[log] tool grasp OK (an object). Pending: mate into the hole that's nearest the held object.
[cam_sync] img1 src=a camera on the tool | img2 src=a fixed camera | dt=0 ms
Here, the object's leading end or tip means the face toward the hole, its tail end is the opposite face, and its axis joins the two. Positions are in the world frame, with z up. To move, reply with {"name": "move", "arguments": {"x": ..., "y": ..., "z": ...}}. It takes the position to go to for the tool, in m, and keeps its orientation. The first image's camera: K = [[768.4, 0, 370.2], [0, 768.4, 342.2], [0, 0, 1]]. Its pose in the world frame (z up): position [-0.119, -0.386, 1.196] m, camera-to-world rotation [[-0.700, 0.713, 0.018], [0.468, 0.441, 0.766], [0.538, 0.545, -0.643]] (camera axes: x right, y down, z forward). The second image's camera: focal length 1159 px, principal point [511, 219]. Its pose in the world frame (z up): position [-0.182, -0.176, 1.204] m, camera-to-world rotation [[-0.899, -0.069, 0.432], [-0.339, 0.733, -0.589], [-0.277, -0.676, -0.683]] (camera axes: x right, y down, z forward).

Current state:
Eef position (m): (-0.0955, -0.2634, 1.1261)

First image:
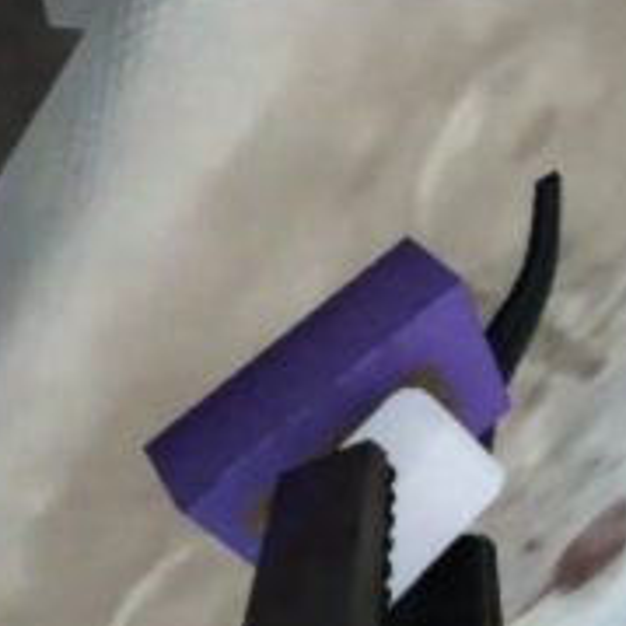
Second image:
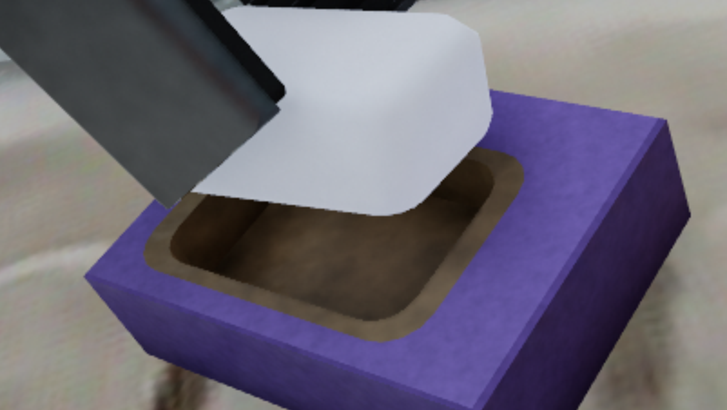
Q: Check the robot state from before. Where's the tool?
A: (-0.0955, -0.2634, 1.1261)
